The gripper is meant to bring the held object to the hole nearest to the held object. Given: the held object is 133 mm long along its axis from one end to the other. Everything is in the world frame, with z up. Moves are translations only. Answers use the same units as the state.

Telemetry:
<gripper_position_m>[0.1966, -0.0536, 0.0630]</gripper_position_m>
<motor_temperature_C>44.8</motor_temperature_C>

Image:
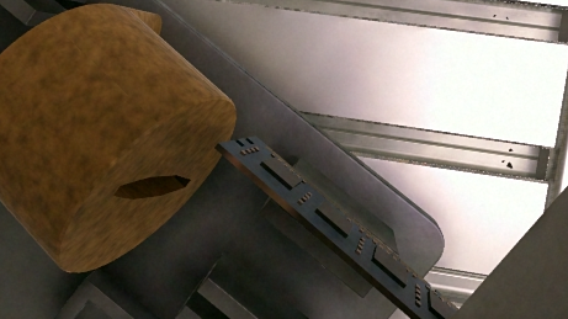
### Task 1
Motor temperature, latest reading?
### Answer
44.8 C
